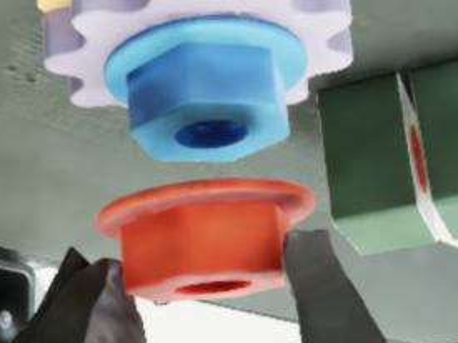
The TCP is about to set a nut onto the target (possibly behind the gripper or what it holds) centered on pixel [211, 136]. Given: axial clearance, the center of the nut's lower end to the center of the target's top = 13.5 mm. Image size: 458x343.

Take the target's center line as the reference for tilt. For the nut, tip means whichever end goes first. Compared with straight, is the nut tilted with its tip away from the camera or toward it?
It's tilted with its tip toward the camera.
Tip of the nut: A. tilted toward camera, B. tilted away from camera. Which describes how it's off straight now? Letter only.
A
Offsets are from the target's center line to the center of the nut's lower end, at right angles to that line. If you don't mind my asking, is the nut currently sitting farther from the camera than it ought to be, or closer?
closer
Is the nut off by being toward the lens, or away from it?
Toward the lens, 4 mm.
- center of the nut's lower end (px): (204, 206)
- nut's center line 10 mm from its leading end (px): (210, 268)
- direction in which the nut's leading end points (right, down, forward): [-0.10, -0.97, 0.20]
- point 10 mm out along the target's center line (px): (216, 193)
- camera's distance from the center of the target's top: 15.6 cm
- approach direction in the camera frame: [-0.08, -0.95, 0.29]
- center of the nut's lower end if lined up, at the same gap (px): (218, 213)
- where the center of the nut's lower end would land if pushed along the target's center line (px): (197, 127)
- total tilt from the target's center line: 5.2°
